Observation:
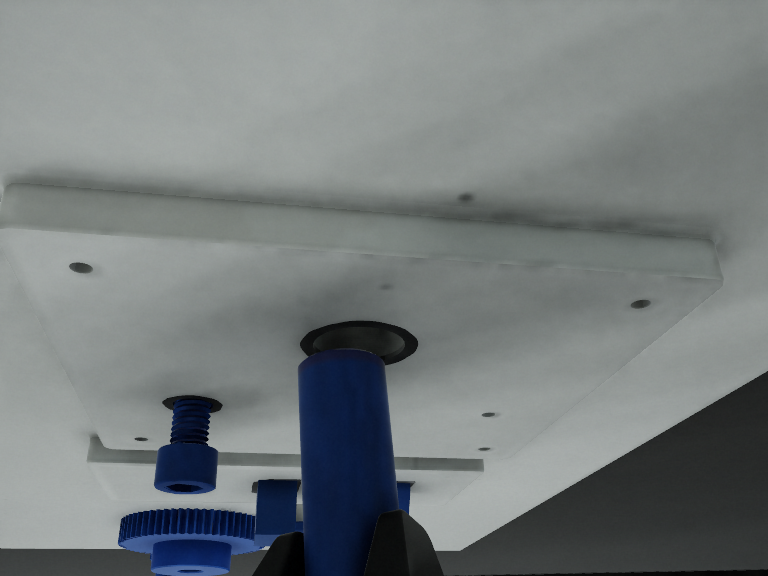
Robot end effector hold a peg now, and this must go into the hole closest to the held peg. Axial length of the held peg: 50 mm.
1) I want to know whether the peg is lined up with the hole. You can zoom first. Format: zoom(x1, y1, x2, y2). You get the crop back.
zoom(140, 206, 510, 576)
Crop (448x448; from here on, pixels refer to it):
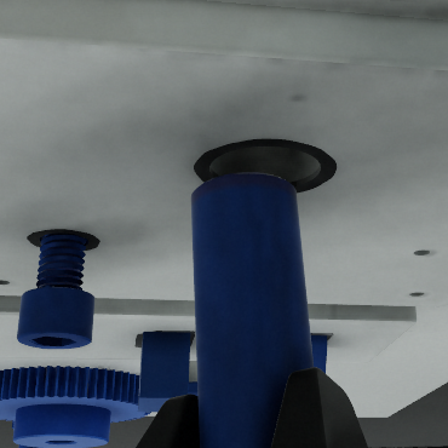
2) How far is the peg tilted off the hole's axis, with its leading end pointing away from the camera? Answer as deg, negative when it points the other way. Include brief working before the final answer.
Leading end at (243, 193)
30 mm back along its center line: (255, 395)
If it were straight, that would be at (242, 398)
The difference has a component of 2.1 px towards the camera
At about 1.28 px/mm, that's 2.1 / 1.28 = 1.6 mm
Its rear end leans asin(1.6 / 30) = 3° that way, so its leading end points away from the camera
Answer: 3
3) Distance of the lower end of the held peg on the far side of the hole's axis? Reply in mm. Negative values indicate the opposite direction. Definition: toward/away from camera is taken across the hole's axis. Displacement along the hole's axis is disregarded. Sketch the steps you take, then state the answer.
Leading end at (243, 193), hole at (265, 169)
Gap along the axis ≈ 4.0 mm
Pushed straight in, it lands at (243, 169)
Its miss has a component of 0.2 px towards the camera
Scale that way ≈ 2.56 px/mm
Offset = 0.2 / 2.56 = 0.1 mm
Answer: -0.1
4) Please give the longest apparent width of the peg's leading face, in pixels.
106 px
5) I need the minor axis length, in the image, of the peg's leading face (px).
44 px
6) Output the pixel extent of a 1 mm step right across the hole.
6.5
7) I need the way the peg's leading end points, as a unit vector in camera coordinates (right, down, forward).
[-0.08, -0.86, 0.51]
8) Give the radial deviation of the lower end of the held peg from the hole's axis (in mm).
3.3 mm
